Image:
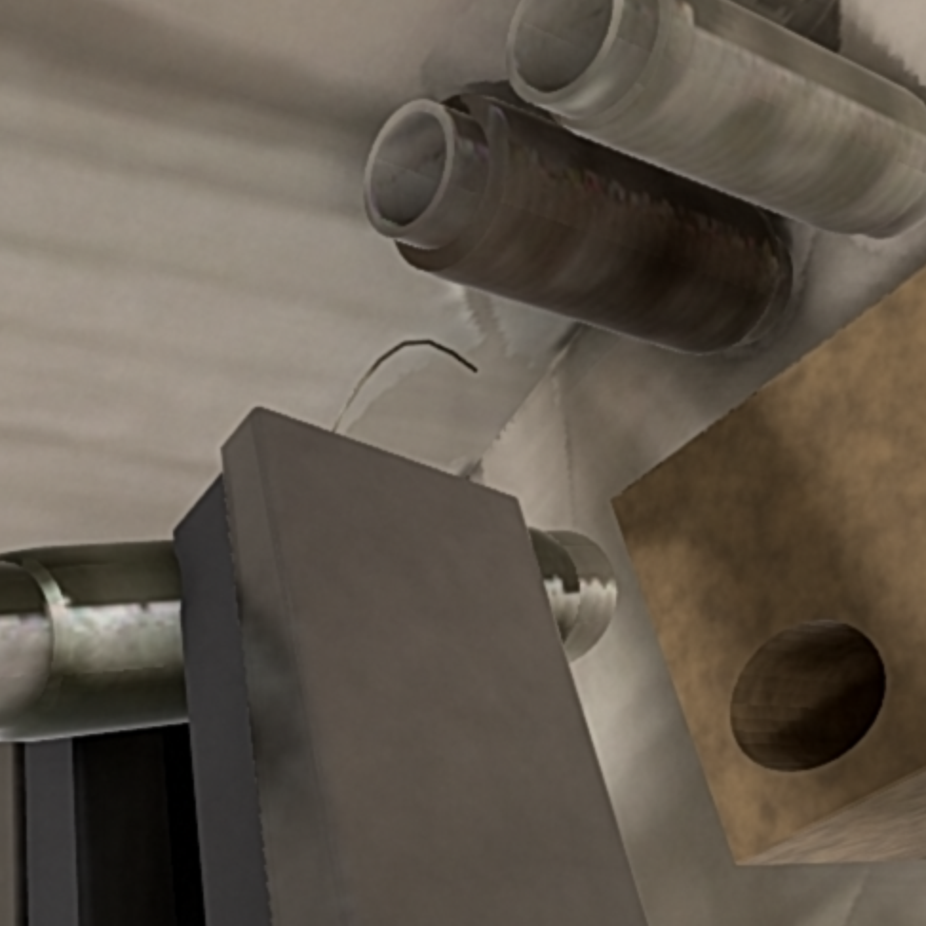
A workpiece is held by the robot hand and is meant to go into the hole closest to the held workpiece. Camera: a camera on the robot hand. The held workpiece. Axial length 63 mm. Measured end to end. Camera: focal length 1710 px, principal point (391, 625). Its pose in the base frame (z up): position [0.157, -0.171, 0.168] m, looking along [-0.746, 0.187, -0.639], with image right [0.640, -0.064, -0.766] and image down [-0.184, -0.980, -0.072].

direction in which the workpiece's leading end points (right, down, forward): [0.72, -0.07, 0.69]
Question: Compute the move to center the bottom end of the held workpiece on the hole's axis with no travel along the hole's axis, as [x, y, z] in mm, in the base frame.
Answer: [4.2, -7.7, 0.0]
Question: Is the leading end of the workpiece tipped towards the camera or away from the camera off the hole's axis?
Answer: away
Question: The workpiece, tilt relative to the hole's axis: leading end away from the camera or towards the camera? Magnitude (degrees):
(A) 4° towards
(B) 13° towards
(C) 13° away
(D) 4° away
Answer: D
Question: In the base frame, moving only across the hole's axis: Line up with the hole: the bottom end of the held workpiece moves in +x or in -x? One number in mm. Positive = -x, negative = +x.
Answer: -4.2
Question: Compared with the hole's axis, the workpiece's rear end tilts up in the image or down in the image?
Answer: down
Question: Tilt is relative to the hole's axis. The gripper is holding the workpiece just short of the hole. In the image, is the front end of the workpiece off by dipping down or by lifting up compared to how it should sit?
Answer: up
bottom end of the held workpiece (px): (551, 600)
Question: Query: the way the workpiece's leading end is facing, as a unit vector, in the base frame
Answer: [-0.04, 0.15, -0.99]
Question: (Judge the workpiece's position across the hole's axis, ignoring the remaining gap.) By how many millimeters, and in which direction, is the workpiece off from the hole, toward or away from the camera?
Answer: 6.0 mm away from the camera
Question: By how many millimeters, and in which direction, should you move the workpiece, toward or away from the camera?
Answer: 6.0 mm toward the camera
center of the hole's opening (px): (804, 696)
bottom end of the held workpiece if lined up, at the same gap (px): (594, 681)
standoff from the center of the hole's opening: 28.6 mm
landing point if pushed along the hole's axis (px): (759, 624)
